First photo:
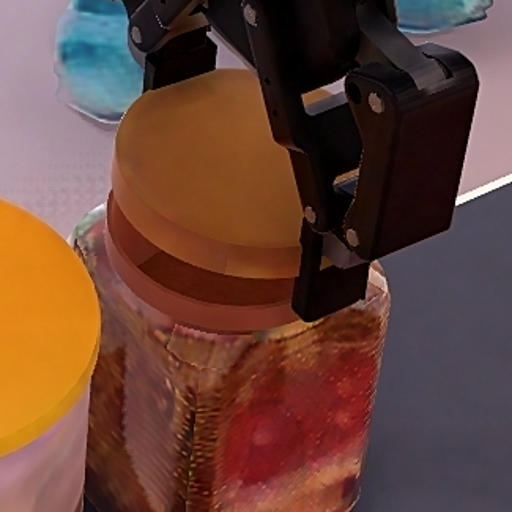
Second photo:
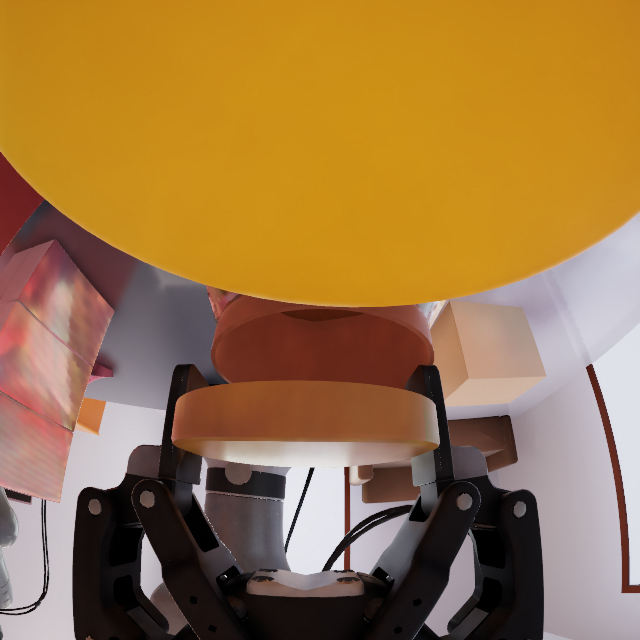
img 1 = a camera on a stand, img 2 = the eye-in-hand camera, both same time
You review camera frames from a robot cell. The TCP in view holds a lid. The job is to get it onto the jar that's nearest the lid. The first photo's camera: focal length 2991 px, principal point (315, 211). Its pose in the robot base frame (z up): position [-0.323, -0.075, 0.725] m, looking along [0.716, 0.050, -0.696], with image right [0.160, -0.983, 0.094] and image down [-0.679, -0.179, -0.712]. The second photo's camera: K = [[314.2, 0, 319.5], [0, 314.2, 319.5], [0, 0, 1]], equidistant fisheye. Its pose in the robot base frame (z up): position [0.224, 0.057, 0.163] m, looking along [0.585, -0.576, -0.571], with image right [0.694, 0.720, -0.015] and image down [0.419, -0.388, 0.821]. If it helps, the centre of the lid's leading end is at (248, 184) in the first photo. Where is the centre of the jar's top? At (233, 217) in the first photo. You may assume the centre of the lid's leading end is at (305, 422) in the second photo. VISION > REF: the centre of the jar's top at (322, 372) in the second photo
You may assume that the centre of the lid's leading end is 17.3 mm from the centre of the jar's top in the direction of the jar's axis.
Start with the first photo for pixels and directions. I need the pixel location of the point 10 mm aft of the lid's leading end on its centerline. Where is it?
(253, 157)
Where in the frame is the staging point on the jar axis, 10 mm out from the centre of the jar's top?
(236, 192)
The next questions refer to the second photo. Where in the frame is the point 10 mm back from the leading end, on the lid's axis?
(305, 454)
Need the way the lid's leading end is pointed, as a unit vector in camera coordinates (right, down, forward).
[-0.01, -0.86, 0.51]
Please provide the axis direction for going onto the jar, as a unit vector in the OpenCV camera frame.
[0.01, -0.82, 0.57]
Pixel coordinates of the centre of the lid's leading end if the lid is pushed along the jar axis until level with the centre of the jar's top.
(307, 372)
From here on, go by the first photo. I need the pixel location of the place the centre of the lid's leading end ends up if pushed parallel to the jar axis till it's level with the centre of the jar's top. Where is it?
(243, 227)
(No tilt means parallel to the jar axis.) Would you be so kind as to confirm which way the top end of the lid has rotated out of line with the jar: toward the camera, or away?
Away
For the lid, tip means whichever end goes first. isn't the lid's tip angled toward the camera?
yes
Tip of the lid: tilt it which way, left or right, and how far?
2° to the right
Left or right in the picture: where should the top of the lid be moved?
Left
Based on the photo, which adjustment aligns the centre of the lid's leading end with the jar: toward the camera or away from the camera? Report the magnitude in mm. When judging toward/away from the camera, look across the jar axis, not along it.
4 mm away
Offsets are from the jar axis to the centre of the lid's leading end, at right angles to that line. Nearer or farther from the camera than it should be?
nearer
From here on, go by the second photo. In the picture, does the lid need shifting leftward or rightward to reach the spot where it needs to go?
It needs shifting rightward.
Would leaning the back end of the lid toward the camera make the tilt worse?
No
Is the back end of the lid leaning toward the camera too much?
No
